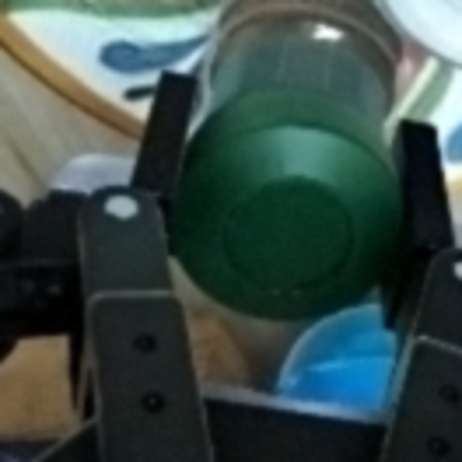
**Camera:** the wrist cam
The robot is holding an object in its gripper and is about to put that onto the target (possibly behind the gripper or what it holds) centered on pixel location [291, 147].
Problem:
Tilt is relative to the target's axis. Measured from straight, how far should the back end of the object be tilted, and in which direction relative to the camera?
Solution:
18.7°, away from the camera
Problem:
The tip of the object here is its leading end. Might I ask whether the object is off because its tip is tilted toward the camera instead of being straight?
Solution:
No
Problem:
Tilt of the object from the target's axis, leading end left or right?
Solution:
Left
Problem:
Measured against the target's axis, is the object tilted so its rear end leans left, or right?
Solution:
Right
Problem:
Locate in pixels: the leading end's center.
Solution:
x=287, y=183
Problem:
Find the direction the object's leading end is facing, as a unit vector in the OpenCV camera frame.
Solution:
[-0.06, -0.47, 0.88]
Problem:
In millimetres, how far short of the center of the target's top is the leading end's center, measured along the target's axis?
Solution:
9.1 mm
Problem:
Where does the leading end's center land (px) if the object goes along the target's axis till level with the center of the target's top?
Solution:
x=293, y=147
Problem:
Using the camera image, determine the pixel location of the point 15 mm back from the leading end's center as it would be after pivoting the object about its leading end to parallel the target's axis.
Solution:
x=275, y=247
